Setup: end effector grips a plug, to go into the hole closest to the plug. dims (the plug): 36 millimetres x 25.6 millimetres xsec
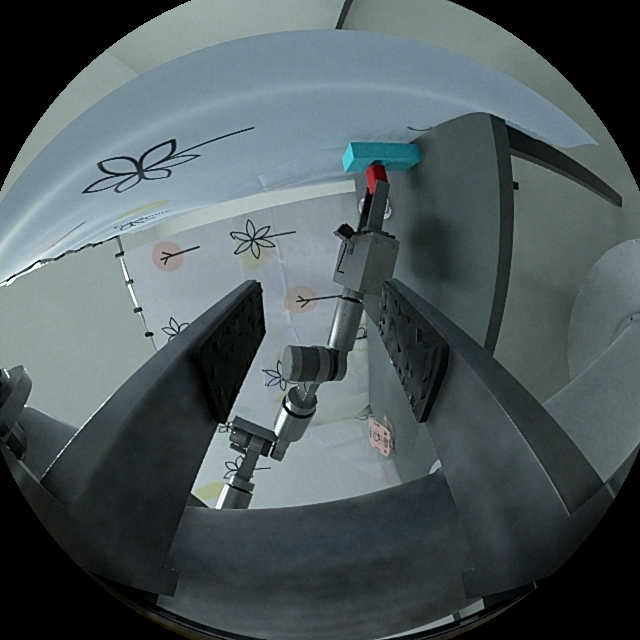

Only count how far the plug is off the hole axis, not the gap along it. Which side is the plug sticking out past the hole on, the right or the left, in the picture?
left
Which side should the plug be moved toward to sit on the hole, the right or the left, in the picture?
right
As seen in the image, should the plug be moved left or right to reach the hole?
Right
